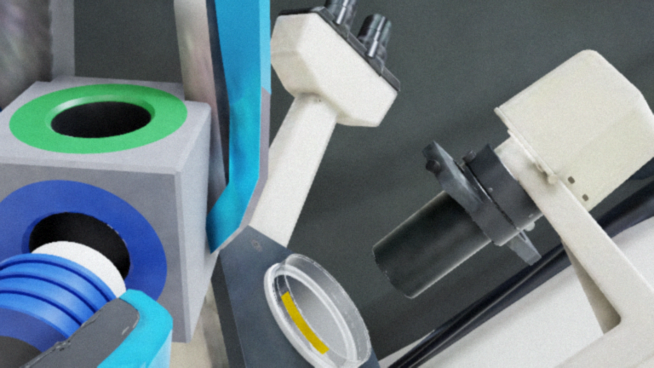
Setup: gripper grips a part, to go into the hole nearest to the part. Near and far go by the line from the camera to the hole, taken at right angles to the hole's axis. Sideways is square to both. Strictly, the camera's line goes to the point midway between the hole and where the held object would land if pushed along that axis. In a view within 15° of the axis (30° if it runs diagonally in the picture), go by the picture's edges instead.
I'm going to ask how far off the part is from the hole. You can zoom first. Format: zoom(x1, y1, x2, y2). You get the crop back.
zoom(0, 88, 280, 368)
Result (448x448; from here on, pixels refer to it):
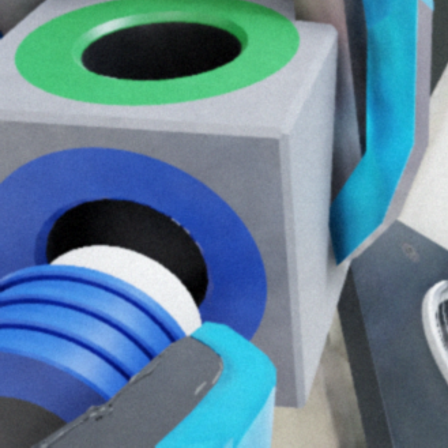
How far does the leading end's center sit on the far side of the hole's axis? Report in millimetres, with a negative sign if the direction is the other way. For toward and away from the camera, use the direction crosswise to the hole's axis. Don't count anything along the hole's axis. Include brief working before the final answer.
Leading end at (120, 315), hole at (124, 272)
Gap along the axis ≈ 15.3 mm
Pushed straight in, it lands at (148, 268)
Its miss has a component of 14.1 px closer to the camera
Scale that way ≈ 3.84 px/mm
Offset = 14.1 / 3.84 = 3.7 mm
Answer: -3.7
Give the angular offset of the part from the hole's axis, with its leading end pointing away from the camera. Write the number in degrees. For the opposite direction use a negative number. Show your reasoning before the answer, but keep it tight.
If it were straight, the part would be seen about 44° from end-on
It's seen about 42° from end-on
Its rear end leans 44 - 42 = 2° closer to the camera, so its leading end points farther from the camera
Answer: 2
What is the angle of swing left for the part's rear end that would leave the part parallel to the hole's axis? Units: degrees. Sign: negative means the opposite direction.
-4
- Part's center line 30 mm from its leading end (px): (45, 419)
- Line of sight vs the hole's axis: 42°
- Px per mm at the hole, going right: 5.1
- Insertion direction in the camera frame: [0.04, -0.49, 0.87]
